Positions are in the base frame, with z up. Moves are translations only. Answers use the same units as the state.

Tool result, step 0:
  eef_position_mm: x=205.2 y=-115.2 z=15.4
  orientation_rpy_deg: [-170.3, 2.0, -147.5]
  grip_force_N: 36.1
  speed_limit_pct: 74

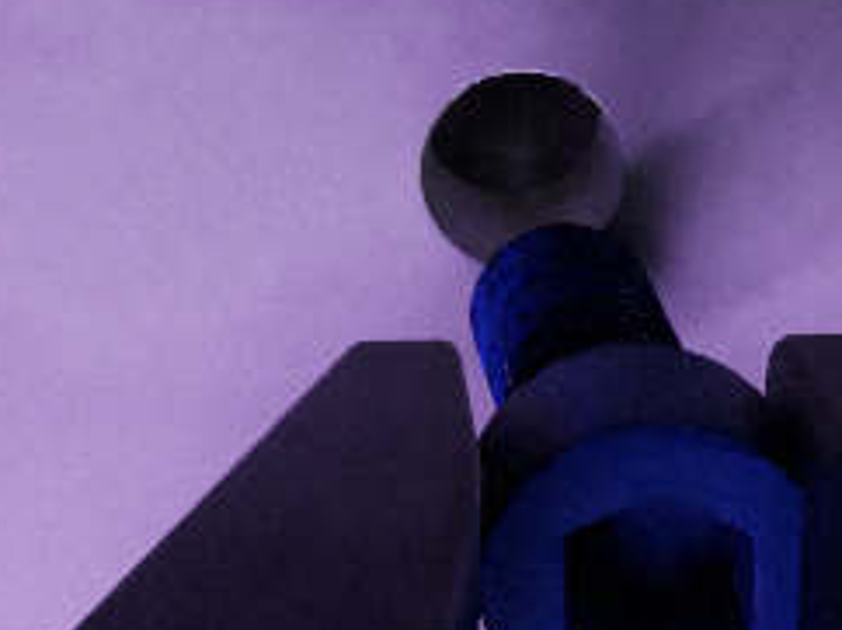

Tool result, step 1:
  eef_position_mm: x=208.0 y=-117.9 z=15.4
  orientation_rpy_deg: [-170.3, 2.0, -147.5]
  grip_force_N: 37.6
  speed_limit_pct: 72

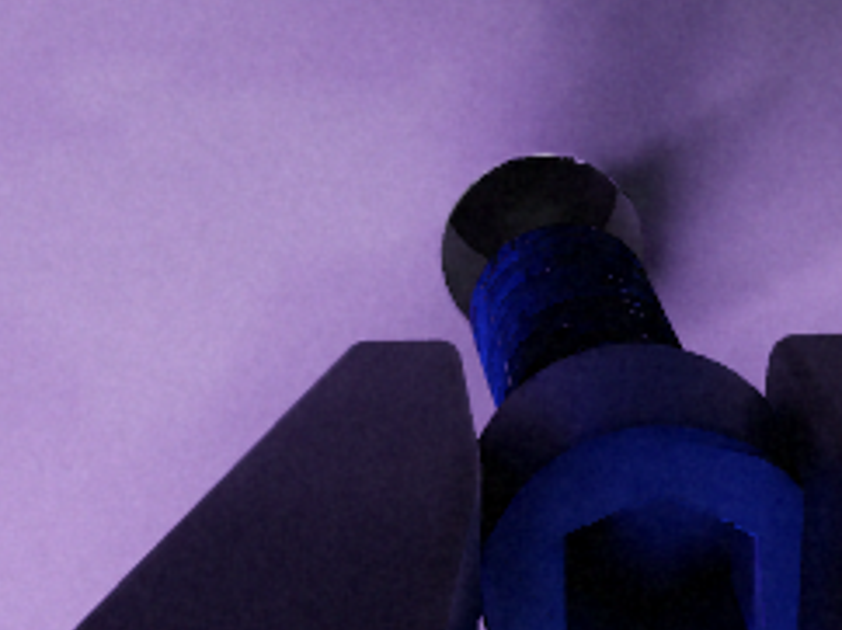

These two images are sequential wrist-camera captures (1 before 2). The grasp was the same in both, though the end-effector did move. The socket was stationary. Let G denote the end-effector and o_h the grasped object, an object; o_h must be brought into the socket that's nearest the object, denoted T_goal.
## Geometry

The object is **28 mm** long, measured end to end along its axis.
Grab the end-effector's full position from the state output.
x=208.0 y=-117.9 z=15.4

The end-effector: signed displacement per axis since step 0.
x=2.8 y=-2.7 z=0.0

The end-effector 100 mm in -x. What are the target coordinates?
x=108.0 y=-117.9 z=15.4
